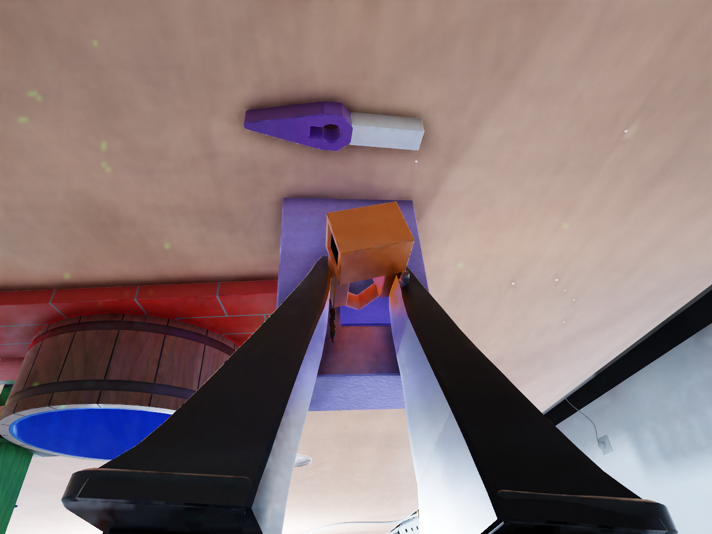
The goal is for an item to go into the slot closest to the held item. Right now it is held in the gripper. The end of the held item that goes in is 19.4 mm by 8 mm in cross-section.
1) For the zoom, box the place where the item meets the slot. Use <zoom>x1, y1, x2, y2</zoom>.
<zoom>290, 200, 460, 370</zoom>
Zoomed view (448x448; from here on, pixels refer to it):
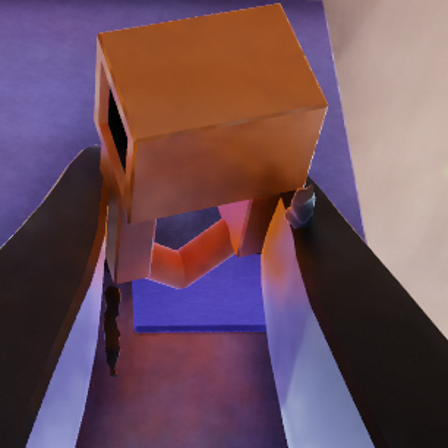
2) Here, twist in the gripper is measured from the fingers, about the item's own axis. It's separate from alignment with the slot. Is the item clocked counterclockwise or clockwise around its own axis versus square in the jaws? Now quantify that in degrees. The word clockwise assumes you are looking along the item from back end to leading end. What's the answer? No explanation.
Counterclockwise, 19°
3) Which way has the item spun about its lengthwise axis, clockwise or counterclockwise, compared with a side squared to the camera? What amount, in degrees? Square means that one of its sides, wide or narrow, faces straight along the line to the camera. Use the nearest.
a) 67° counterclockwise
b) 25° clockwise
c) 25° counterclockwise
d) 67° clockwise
c
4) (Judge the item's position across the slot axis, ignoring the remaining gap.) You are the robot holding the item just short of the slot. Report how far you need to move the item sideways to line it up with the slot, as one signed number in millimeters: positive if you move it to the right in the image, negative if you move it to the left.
+5.7 mm
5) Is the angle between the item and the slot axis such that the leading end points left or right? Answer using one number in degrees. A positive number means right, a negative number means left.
0
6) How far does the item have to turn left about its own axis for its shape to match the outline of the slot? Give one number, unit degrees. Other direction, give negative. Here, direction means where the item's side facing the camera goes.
14
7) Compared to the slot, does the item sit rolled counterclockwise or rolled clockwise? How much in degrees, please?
Counterclockwise, 14°
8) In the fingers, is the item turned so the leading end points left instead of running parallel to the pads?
Yes
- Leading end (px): (178, 278)
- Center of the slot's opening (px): (221, 292)
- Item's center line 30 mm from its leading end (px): (201, 130)
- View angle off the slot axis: 31°
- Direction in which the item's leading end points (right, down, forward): [-0.08, 0.58, 0.81]
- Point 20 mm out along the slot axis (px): (242, 203)
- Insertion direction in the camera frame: [-0.09, 0.58, 0.81]
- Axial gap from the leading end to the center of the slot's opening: 2.0 mm
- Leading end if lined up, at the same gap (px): (223, 284)
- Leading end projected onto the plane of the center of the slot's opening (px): (176, 286)
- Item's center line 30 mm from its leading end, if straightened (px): (203, 130)
